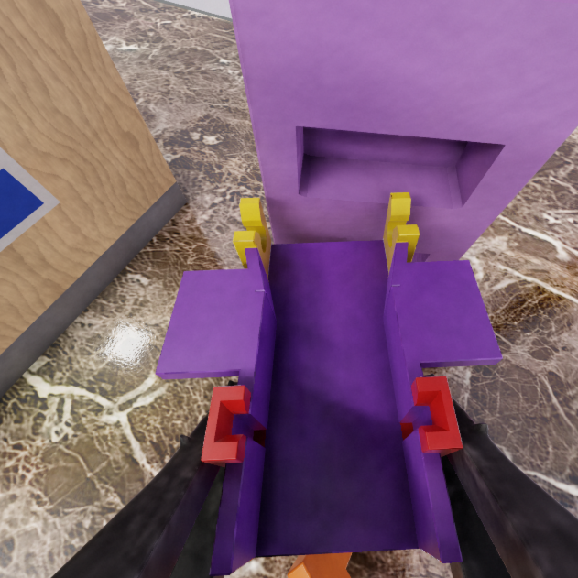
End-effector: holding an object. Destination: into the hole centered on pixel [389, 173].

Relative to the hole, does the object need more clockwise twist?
Yes.
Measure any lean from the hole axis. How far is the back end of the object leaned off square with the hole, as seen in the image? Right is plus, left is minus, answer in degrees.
5°
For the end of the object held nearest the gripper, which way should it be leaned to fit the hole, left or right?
left
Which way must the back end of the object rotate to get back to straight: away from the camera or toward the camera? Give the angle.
Away from the camera, 8°
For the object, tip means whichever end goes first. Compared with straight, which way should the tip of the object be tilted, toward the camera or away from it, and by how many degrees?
Toward the camera, 8°
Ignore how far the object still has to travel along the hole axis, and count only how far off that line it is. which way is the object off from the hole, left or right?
left
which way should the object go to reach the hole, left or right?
right
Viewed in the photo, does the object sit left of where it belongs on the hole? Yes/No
Yes
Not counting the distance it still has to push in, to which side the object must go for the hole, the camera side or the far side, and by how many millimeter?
To the camera side, 18 mm.
